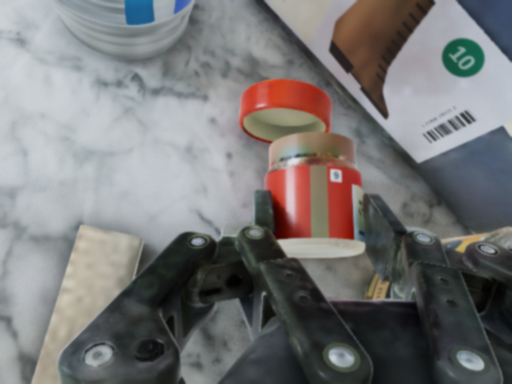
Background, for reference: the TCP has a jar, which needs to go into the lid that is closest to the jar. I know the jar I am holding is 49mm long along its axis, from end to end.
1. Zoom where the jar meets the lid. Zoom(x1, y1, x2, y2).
zoom(230, 60, 490, 320)
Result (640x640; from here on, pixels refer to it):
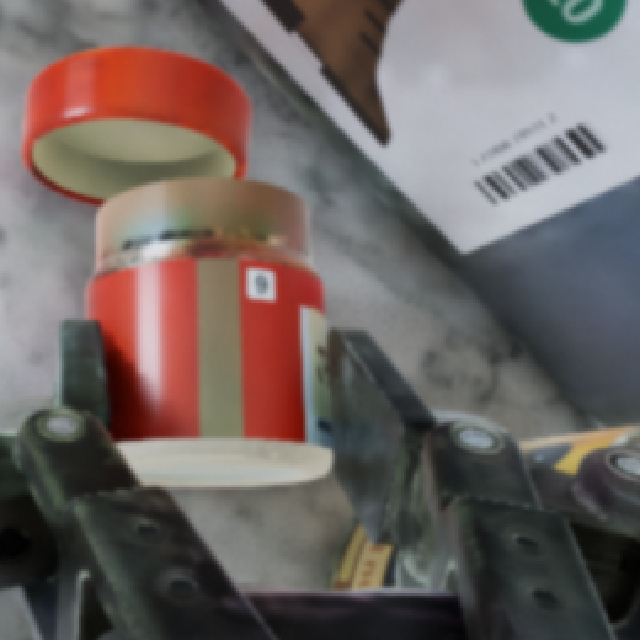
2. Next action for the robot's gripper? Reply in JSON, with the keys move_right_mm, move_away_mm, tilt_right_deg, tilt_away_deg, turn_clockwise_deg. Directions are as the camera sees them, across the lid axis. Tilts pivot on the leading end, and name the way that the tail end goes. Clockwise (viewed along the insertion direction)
{"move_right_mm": -13.7, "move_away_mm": -3.0, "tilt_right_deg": -4, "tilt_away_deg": -1, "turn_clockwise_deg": 0}
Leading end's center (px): [201, 219]
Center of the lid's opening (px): [132, 168]
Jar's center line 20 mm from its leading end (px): [203, 319]
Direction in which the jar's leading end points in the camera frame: [0.02, -0.97, 0.25]
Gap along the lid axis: 8.3 mm
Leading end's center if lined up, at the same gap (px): [129, 209]
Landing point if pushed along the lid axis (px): [203, 179]
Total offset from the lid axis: 14.1 mm
